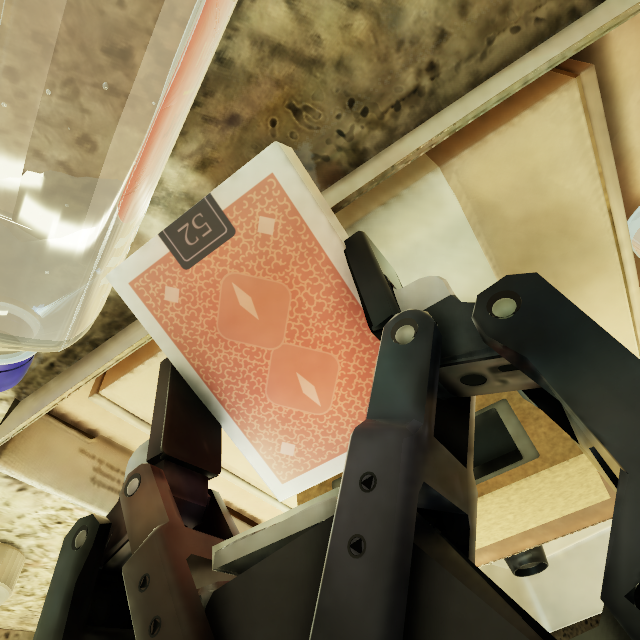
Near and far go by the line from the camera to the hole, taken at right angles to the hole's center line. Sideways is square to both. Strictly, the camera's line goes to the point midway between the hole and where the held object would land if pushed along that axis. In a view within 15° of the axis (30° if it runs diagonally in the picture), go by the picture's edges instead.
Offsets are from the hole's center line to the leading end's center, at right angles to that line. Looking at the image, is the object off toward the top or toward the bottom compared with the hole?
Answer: It's off toward the bottom of the image.

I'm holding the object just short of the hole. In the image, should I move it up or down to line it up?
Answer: up

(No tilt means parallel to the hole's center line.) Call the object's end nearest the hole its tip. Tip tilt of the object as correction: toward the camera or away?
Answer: As correction, the tip should be tilted 23° away from the camera.

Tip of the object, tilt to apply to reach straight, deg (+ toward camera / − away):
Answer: -23°

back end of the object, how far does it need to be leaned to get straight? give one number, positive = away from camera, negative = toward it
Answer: -23°

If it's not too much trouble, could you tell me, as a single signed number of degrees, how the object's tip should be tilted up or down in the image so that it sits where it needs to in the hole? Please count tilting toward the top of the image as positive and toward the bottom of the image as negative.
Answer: +12°

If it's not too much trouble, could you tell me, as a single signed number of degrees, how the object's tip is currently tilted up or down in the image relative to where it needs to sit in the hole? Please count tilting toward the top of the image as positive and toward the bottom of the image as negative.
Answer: -12°
